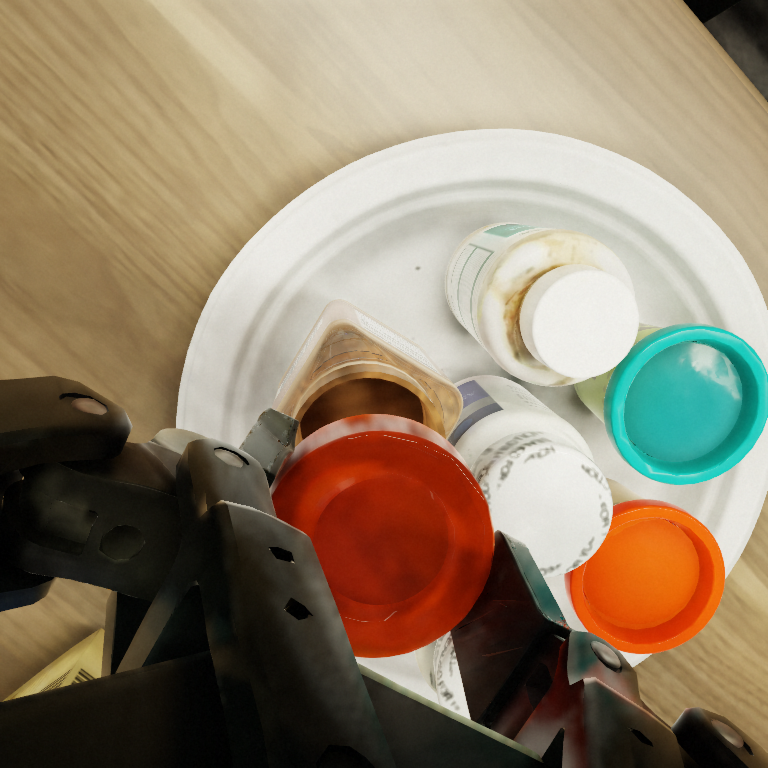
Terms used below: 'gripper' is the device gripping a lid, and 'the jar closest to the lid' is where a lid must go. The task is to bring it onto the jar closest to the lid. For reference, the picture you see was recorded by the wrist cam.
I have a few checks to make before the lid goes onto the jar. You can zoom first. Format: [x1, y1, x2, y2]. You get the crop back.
[230, 290, 630, 690]
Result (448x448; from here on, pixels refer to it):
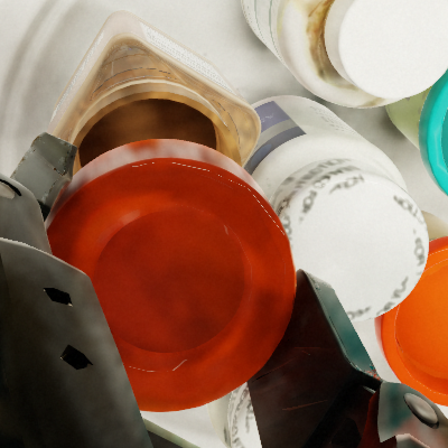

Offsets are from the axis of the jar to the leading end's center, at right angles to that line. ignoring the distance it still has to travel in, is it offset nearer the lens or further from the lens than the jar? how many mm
further from the lens, 8.4 mm

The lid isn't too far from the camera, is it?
Yes, it is.

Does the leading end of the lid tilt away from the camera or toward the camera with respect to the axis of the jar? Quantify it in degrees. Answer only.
Away, 3°
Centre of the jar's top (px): (153, 179)
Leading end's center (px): (160, 258)
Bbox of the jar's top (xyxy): [63, 92, 242, 263]
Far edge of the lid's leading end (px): (176, 372)
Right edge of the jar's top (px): (243, 167)
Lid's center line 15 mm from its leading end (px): (165, 288)
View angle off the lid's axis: 19°
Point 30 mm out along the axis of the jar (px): (161, 231)
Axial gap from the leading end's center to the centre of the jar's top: 0.0216 m
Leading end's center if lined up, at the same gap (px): (159, 214)
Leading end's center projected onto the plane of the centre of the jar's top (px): (155, 218)
